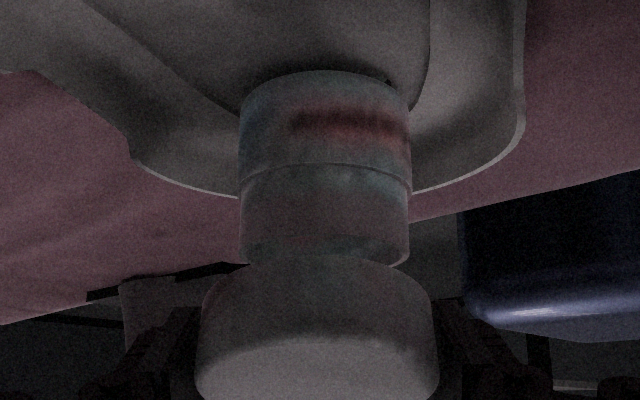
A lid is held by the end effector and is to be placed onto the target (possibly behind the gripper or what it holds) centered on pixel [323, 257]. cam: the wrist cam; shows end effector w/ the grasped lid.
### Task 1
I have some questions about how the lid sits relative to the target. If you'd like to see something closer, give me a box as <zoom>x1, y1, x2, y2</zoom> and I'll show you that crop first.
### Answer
<zoom>140, 80, 460, 400</zoom>
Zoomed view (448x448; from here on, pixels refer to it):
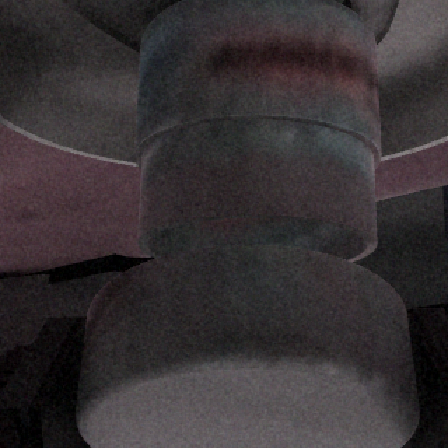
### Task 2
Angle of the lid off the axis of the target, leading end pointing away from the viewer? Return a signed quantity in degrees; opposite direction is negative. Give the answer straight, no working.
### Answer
+18
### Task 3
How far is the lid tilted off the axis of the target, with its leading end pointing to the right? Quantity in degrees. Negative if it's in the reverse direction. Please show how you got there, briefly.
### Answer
Leading end at (247, 327)
10 mm back along its center line: (247, 381)
If it were straight, that would be at (246, 386)
The difference has a component of 0.8 px to the right
At about 5.88 px/mm, that's 0.8 / 5.88 = 0.1 mm
Its tail end leans asin(0.1 / 10) = 1° that way, so its leading end points to the left
So: -1
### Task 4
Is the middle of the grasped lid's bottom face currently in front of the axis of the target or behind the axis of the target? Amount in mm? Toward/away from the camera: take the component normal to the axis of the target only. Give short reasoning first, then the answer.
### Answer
Leading end at (247, 327), target at (257, 248)
Gap along the axis ≈ 16.2 mm
Pushed straight on, it lands at (248, 237)
Its miss has a component of 10.6 px toward the viewer
Scale that way ≈ 1.28 px/mm
Offset = 10.6 / 1.28 = 8.3 mm
So: 8.3 mm in front
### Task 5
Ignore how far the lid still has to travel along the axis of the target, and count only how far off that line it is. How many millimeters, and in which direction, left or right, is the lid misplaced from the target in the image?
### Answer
1.7 mm, left
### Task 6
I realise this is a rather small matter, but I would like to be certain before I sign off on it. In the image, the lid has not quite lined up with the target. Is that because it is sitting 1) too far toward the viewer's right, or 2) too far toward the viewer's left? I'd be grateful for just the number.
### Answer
2
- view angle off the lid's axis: 63°
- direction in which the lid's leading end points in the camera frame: [-0.01, -0.80, 0.60]
